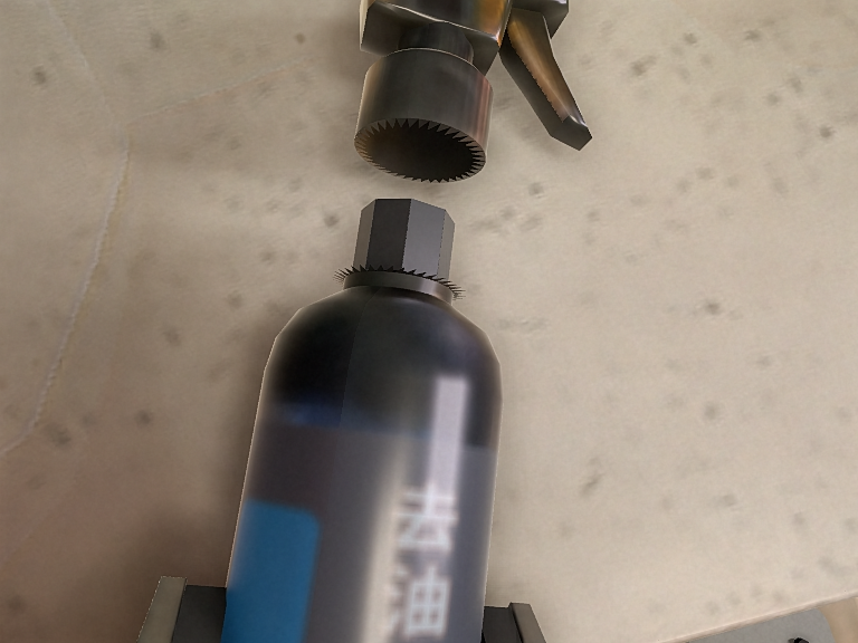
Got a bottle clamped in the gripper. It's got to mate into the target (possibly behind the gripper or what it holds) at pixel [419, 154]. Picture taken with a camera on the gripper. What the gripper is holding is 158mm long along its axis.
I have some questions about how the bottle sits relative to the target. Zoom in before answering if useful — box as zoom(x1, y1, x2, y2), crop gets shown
zoom(200, 50, 680, 530)
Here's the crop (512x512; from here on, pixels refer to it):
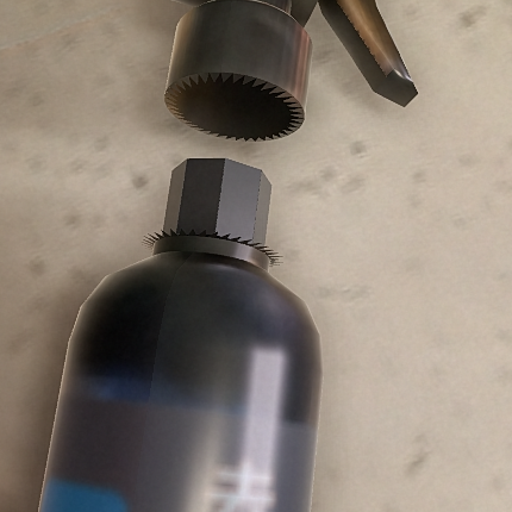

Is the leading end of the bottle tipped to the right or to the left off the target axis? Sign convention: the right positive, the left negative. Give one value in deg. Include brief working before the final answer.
Leading end at (222, 177)
50 mm back along its center line: (188, 421)
If it were straight, that would be at (185, 420)
The difference has a component of 2.9 px to the right
At about 5.22 px/mm, that's 2.9 / 5.22 = 0.6 mm
Its rear end leans asin(0.6 / 50) = 1° that way, so its leading end points to the left
Answer: -1

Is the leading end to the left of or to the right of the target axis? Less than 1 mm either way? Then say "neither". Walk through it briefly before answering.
Leading end at (222, 177), target at (234, 111)
Gap along the axis ≈ 14.5 mm
Pushed straight in, it lands at (231, 114)
Its miss has a component of 2.0 px to the left
Scale that way ≈ 4.74 px/mm
Offset = 2.0 / 4.74 = 0.4 mm
Answer: neither

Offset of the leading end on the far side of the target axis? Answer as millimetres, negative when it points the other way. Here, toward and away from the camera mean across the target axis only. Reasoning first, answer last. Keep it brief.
Leading end at (222, 177), target at (234, 111)
Gap along the axis ≈ 14.5 mm
Pushed straight in, it lands at (231, 114)
Its miss has a component of 3.3 px further from the camera
Scale that way ≈ 2.19 px/mm
Offset = 3.3 / 2.19 = 1.5 mm
Answer: 1.5

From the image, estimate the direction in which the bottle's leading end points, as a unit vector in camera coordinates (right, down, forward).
[0.12, -0.97, 0.21]
